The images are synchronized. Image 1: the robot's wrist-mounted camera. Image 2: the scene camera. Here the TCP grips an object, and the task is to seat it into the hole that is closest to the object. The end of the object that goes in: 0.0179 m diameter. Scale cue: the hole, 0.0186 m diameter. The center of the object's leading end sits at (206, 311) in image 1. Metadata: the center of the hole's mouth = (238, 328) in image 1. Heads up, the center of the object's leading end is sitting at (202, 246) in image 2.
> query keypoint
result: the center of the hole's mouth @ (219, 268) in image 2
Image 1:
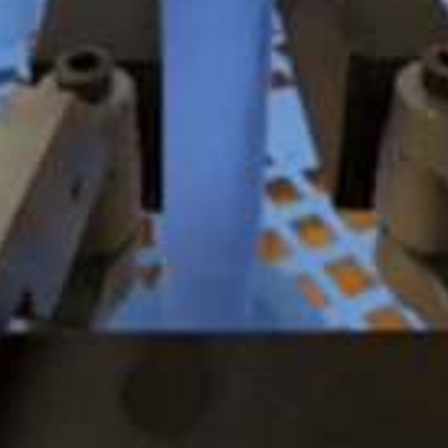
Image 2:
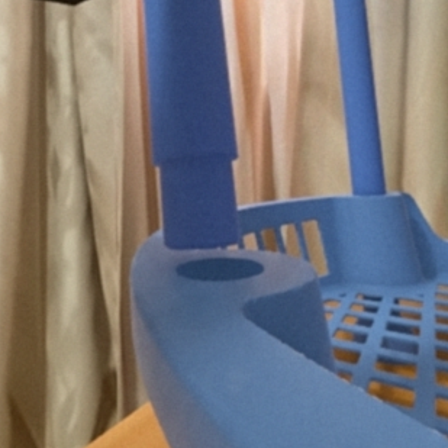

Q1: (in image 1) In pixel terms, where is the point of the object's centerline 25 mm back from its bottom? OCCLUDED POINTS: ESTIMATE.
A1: (208, 212)

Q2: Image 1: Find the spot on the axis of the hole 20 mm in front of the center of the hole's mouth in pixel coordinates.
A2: (254, 255)

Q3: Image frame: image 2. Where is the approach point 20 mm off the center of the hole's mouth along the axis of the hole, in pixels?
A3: (213, 174)

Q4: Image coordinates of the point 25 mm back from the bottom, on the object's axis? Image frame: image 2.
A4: (193, 142)

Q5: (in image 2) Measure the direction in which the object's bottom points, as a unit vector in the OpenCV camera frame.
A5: [0.07, 0.97, -0.22]

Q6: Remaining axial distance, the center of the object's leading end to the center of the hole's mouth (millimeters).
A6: 3.4 mm

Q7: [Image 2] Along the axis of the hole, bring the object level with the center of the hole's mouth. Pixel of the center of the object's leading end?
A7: (203, 261)

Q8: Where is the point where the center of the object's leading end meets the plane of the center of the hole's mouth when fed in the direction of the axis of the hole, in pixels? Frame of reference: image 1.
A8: (203, 323)

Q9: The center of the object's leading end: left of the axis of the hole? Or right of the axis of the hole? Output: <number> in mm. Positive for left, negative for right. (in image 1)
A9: 7.1

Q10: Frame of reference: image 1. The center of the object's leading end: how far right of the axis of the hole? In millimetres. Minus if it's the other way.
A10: -7.1

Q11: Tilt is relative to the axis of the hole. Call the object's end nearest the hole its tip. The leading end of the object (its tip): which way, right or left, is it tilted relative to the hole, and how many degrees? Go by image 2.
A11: Right, 2°

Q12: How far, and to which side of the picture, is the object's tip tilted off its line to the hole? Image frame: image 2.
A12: 2° to the right
